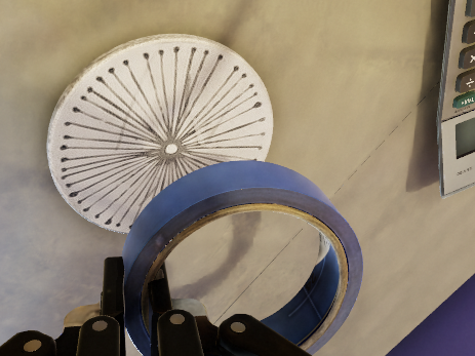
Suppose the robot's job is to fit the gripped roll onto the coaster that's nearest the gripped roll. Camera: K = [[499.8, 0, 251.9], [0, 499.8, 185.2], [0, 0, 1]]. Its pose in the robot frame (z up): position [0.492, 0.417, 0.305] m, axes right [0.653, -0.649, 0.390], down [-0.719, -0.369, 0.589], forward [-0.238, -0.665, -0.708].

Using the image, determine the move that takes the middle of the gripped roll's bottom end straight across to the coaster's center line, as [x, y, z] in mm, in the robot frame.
[11.6, 28.4, 0.0]

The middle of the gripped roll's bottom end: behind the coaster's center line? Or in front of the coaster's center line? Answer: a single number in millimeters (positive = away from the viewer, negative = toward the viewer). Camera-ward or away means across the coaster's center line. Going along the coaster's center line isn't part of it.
30.5

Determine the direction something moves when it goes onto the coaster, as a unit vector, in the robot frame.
[0.00, 0.00, -1.00]

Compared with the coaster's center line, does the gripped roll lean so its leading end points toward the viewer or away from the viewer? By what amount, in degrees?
away, 14 degrees

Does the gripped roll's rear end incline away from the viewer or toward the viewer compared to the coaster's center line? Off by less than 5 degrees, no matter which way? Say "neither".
toward

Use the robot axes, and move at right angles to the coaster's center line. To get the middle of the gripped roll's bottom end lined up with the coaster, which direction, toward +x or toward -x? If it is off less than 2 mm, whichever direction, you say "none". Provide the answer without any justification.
+x

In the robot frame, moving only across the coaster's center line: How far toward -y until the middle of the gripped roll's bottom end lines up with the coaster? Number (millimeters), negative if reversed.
-28.4

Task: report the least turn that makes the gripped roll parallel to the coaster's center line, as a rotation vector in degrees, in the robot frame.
[15, -3, 0]

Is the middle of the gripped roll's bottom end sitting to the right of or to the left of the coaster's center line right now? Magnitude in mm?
right, 3.2 mm

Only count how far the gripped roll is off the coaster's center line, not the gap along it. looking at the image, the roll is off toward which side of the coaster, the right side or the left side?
the right side

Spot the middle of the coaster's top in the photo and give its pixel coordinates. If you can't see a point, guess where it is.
(170, 149)

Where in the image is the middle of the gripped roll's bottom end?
(235, 258)

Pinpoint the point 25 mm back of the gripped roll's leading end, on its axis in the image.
(248, 295)

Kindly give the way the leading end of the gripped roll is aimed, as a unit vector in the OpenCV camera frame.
[-0.24, -0.44, 0.87]

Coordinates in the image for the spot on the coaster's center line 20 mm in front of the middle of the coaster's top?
(183, 175)

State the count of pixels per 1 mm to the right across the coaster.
2.2

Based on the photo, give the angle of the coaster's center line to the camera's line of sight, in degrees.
37 degrees

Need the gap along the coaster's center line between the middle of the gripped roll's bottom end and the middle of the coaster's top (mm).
48.8 mm

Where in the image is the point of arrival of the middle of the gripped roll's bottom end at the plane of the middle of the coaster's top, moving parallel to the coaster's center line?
(199, 190)

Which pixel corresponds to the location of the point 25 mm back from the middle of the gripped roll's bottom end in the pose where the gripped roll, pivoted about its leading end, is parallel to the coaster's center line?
(258, 302)
